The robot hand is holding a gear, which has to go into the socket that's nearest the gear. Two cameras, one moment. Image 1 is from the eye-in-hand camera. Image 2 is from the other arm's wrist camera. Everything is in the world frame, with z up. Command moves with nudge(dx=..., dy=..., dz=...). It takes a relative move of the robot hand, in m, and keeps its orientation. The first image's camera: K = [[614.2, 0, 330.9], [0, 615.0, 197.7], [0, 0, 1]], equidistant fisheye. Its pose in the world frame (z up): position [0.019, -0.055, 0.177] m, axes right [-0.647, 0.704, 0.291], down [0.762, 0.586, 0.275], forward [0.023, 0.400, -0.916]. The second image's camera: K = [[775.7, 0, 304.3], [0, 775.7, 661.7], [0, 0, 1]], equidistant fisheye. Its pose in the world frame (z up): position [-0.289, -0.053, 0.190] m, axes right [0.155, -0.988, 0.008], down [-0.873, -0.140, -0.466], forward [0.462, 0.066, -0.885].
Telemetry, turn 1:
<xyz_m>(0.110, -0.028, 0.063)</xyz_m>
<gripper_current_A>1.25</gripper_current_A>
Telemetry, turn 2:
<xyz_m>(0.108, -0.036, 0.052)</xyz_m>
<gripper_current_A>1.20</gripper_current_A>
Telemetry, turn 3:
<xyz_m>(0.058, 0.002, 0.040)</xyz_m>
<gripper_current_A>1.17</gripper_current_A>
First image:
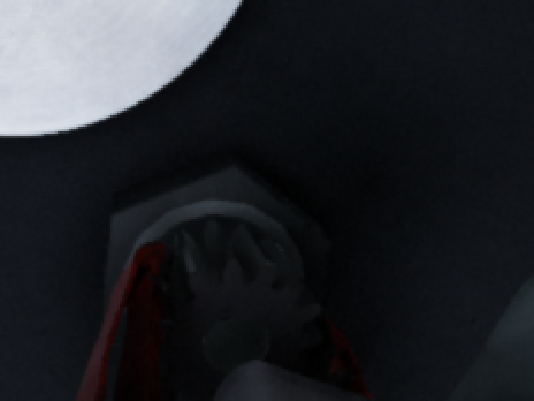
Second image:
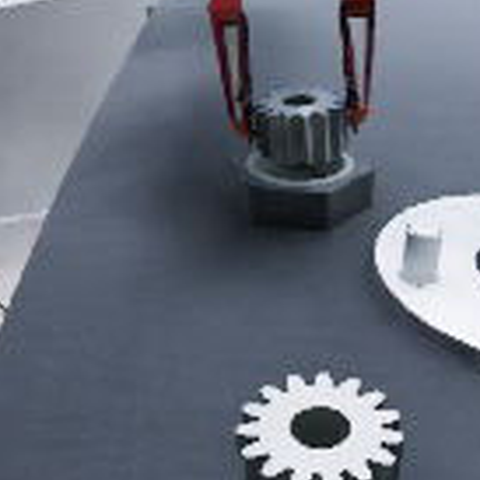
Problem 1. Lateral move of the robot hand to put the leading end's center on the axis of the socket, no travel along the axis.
nudge(dx=0.001, dy=0.002, dz=0.000)

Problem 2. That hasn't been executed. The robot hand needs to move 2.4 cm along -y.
nudge(dx=0.000, dy=-0.024, dz=0.000)
